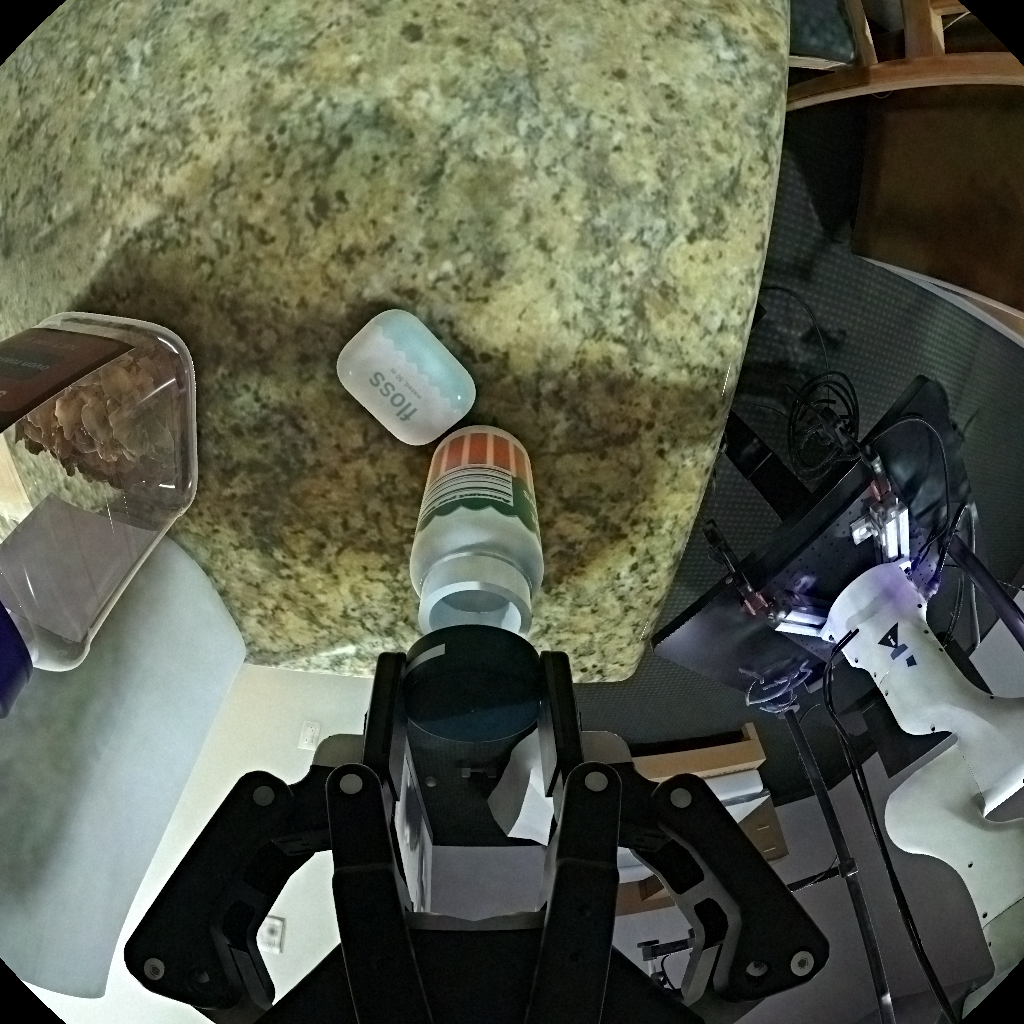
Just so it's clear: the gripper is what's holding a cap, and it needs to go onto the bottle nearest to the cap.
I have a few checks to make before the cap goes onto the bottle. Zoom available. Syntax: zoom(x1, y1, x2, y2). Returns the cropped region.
zoom(360, 530, 580, 750)
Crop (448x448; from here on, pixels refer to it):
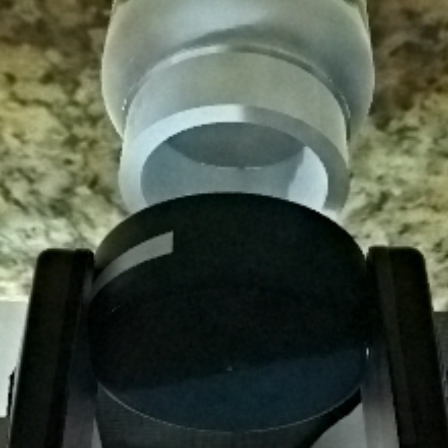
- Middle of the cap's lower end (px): [229, 284]
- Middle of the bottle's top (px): [233, 188]
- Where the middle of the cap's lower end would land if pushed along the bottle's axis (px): [231, 169]
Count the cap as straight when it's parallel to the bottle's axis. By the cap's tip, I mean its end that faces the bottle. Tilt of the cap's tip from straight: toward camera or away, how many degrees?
Away, 2.3°
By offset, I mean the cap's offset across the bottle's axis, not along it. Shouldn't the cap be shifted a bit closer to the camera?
No
